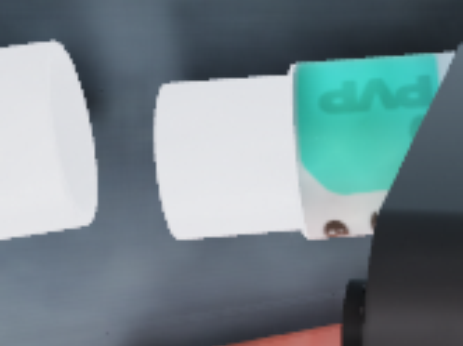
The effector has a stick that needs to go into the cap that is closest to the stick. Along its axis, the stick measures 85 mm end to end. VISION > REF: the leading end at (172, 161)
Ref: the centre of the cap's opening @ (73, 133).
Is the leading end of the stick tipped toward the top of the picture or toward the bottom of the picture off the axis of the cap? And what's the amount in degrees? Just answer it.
Up, 4 deg
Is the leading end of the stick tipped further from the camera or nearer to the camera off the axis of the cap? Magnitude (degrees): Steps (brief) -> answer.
If it were straight, the stick would be seen about 83° from end-on
It's seen about 79° from end-on
Its tail end leans 83 - 79 = 4° nearer to the camera, so its leading end points further from the camera
Final answer: Further, 4 deg
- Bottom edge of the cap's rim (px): (87, 213)
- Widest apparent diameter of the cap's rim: 163 px
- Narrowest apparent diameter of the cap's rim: 35 px
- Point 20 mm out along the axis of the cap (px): (234, 109)
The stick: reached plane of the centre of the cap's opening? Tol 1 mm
No
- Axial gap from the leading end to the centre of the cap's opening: 11.1 mm
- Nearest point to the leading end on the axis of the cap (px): (164, 120)
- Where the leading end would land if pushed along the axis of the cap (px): (83, 175)
